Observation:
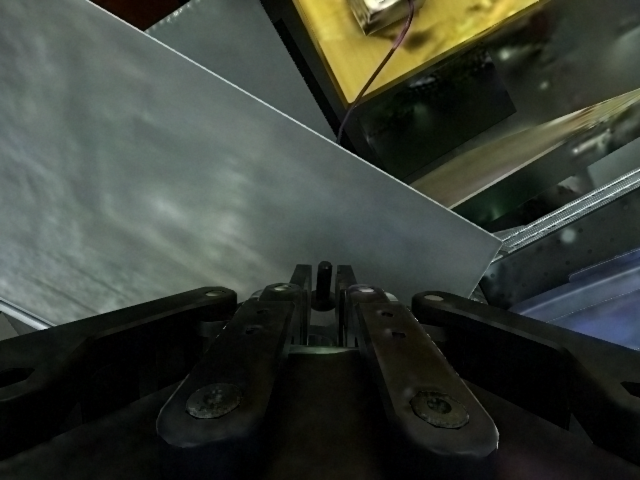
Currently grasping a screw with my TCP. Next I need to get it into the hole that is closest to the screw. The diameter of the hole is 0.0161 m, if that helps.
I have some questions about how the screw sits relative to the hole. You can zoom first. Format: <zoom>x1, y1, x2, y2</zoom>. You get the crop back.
<zoom>270, 230, 420, 380</zoom>
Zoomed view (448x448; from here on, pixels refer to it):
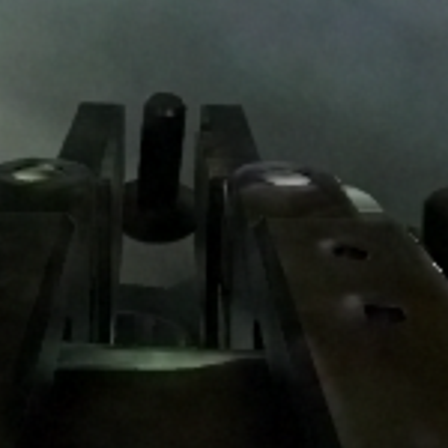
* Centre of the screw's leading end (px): [154, 229]
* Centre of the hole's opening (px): [130, 337]
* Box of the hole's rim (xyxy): [76, 314, 184, 363]
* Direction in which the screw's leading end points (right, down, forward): [-0.06, 0.91, 0.41]
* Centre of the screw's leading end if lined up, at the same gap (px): [138, 228]
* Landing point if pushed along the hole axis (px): [146, 338]
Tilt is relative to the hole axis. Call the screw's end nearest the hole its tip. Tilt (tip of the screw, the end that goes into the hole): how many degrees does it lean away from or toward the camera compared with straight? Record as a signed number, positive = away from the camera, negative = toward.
18°
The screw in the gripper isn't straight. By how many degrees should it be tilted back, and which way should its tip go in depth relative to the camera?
18°, tip toward the camera
